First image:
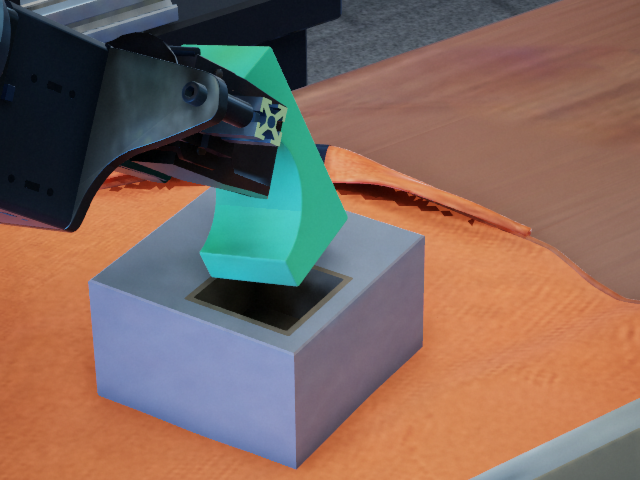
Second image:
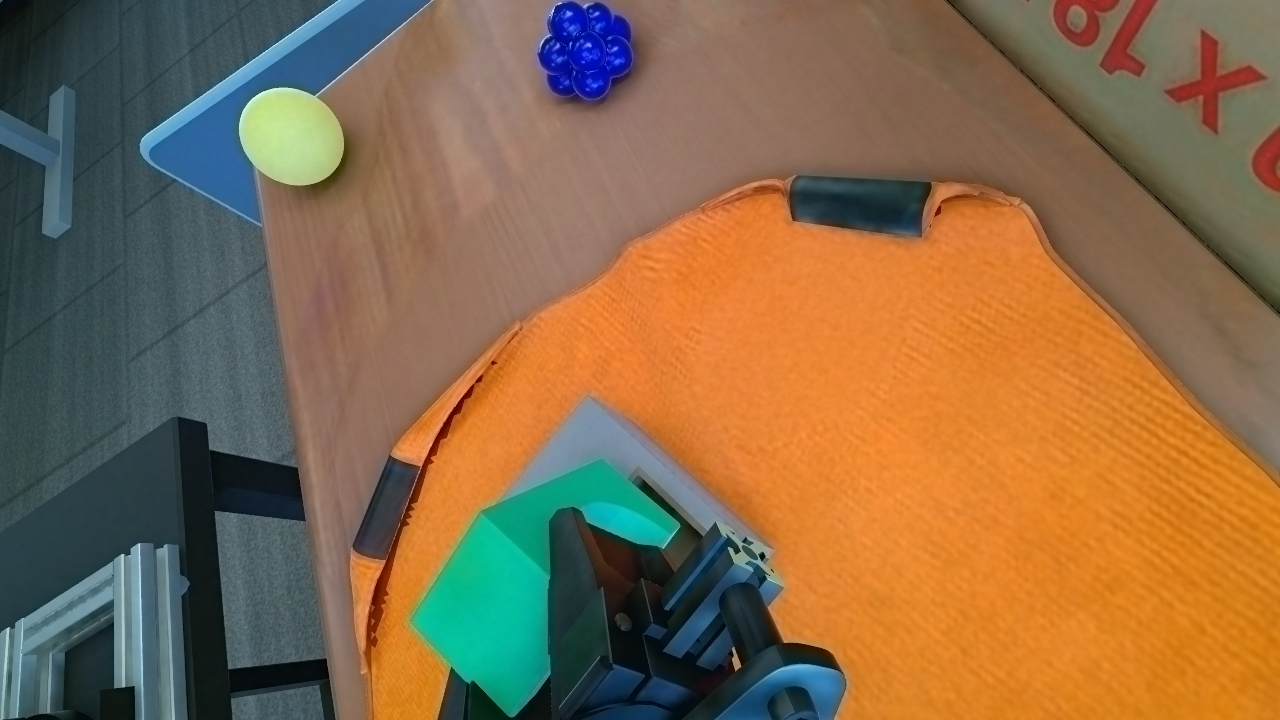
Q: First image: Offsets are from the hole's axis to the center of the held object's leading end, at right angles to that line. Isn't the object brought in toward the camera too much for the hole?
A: No
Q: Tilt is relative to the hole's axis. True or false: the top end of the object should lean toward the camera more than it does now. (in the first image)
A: False
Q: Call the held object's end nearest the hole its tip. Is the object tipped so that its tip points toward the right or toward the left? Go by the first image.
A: Its tip points toward the right.
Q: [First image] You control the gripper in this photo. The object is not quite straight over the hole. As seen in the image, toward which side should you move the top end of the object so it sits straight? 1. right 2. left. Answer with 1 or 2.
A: 1
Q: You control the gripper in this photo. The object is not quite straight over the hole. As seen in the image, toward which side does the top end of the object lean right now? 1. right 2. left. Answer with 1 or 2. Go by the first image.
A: 2
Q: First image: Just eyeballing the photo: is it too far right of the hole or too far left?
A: It's too far right.
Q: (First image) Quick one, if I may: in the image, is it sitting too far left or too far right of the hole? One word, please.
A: right
